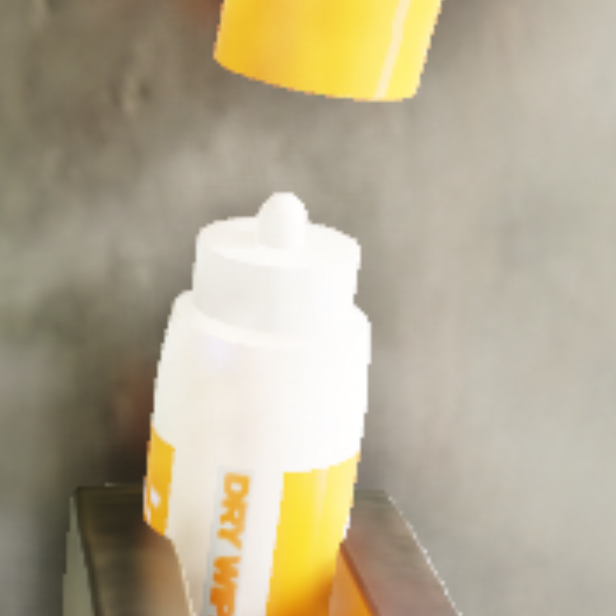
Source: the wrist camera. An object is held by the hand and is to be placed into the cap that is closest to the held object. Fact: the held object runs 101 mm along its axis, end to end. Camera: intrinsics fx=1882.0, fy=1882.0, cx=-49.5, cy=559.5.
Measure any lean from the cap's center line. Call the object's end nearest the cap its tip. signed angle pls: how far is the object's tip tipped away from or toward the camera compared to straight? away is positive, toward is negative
-2.1°
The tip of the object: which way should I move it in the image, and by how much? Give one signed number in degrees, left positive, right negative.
-5.0°
